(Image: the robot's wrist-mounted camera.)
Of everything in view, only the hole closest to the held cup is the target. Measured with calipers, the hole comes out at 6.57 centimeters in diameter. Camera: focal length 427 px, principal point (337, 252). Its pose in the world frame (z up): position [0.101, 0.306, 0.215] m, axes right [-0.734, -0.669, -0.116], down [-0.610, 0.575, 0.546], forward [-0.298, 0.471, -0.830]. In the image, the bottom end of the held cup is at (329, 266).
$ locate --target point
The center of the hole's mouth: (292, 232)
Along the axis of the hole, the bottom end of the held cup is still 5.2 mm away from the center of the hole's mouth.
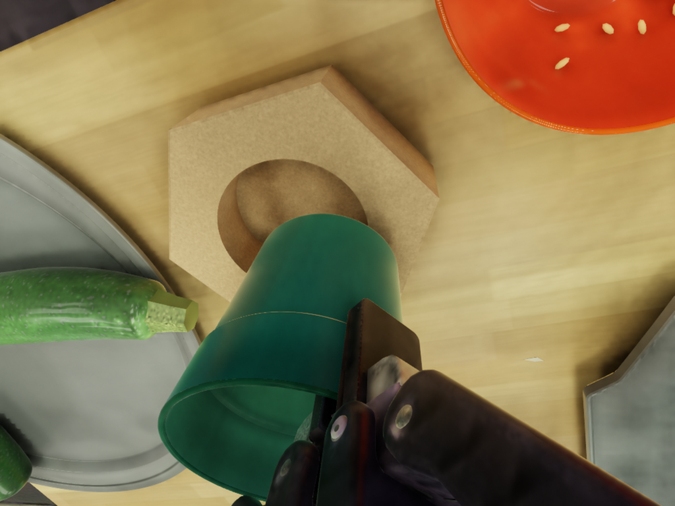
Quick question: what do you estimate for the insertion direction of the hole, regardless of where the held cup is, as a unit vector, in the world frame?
[0.00, 0.00, -1.00]
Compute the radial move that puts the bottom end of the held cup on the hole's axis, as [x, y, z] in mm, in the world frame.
[20.7, 1.7, 0.0]
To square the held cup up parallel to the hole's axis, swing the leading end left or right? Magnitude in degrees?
Right, 2°
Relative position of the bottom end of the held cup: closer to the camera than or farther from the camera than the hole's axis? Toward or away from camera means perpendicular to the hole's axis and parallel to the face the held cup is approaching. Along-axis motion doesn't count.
Farther
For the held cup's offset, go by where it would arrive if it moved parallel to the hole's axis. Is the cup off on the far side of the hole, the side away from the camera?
Yes
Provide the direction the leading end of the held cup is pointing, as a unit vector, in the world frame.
[0.08, -0.09, -0.99]
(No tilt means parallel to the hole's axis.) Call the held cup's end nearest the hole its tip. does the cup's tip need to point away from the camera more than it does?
yes
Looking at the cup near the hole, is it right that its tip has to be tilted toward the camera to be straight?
No
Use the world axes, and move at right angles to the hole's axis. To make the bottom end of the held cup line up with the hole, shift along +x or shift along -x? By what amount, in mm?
+x, 21 mm
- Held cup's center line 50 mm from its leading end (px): (309, 364)
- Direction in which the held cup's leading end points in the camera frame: [0.12, -0.64, 0.76]
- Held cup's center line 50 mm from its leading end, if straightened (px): (309, 352)
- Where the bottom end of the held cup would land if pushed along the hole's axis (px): (330, 259)
